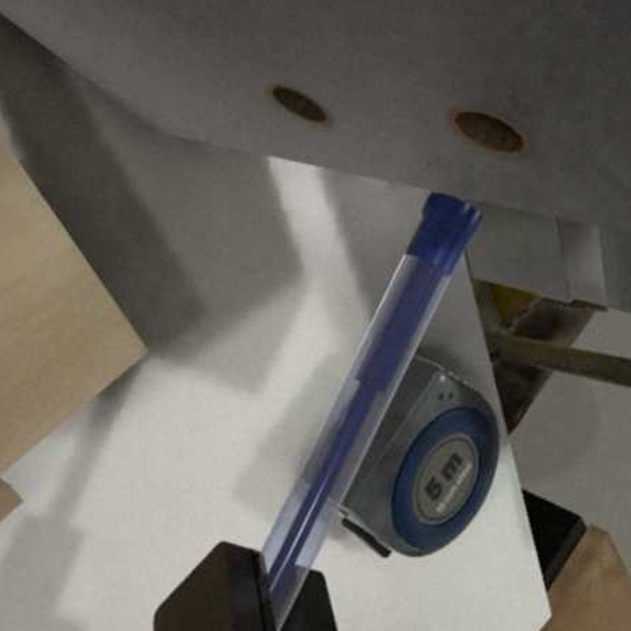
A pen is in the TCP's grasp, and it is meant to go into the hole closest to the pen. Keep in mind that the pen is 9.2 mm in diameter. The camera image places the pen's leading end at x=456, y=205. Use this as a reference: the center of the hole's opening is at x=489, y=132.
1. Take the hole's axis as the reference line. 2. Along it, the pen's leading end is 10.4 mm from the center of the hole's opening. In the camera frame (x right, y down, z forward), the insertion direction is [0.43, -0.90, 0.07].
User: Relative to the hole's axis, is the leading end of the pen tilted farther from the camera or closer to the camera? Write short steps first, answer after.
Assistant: If it were straight, the pen would be seen about 73° from end-on
It's seen about 77° from end-on
Its tail end leans 77 - 73 = 4° farther from the camera, so its leading end points closer to the camera
Answer: closer
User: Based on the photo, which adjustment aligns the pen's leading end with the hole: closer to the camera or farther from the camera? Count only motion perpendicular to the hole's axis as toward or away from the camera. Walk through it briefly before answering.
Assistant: Leading end at x=456, y=205, hole at x=489, y=132
Gap along the axis ≈ 10.4 mm
Pushed straight in, it lands at x=485, y=145
Its miss has a component of 12.9 px farther from the camera
Scale that way ≈ 2.72 px/mm
Offset = 12.9 / 2.72 = 4.7 mm
Answer: closer
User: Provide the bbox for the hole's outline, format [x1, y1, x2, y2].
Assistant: [455, 111, 523, 152]
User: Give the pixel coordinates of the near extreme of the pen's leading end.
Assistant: x=459, y=199
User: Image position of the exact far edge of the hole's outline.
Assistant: x=482, y=145
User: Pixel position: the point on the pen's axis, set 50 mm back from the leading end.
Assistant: x=312, y=505
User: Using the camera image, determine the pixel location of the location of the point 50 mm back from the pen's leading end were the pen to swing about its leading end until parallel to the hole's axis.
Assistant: x=310, y=509
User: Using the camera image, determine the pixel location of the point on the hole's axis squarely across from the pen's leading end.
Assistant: x=458, y=195
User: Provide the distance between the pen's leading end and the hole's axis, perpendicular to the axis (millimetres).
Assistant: 4.8 mm
